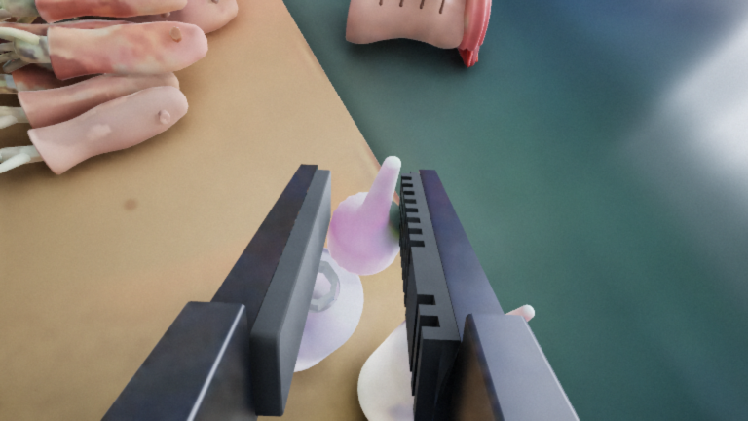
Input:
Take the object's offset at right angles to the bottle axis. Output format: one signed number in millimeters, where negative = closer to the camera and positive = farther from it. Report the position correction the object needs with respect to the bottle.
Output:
-6.1
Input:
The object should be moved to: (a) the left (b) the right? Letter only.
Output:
a
